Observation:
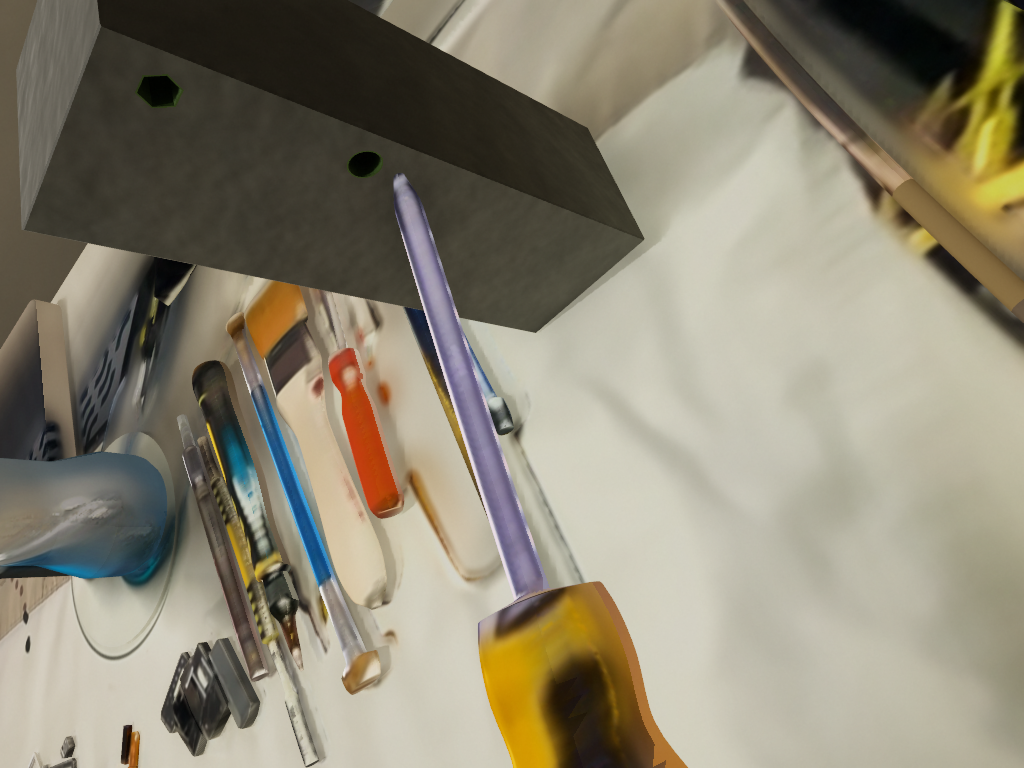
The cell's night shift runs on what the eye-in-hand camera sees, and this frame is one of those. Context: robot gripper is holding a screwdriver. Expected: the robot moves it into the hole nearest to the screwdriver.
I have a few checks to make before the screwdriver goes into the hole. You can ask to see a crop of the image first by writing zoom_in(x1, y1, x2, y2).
zoom_in(200, 40, 500, 340)
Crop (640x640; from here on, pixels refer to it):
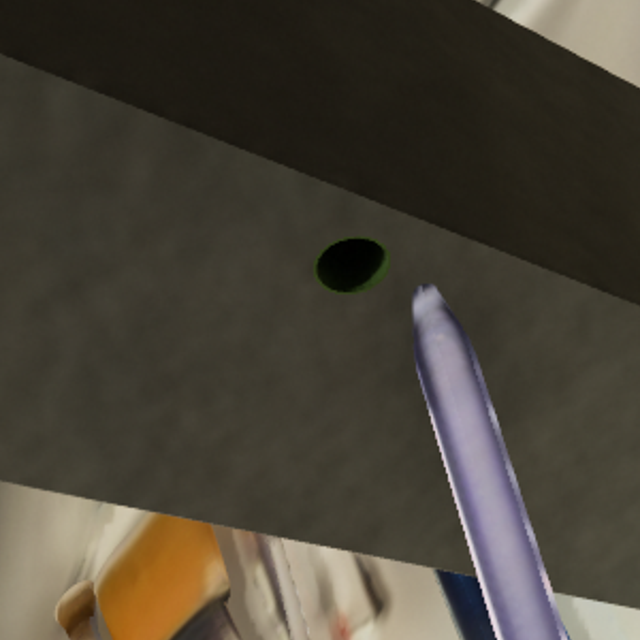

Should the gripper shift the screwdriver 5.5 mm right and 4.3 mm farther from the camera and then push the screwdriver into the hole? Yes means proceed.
No. That move goes the wrong way. Tilt the screwdriver's back end 3° closer to the camera, pivoting on its leading end. Move the screwdriver 5.5 mm left and 4.3 mm farther from the camera. Then slide it straight in.

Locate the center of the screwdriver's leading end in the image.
(425, 292)

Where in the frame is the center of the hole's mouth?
(352, 265)

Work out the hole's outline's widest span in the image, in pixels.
72 px

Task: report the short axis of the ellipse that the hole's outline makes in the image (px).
53 px

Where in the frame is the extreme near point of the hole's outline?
(343, 239)

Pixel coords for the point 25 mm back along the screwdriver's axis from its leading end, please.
(498, 524)

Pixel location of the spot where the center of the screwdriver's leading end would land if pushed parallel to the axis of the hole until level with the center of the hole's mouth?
(398, 215)
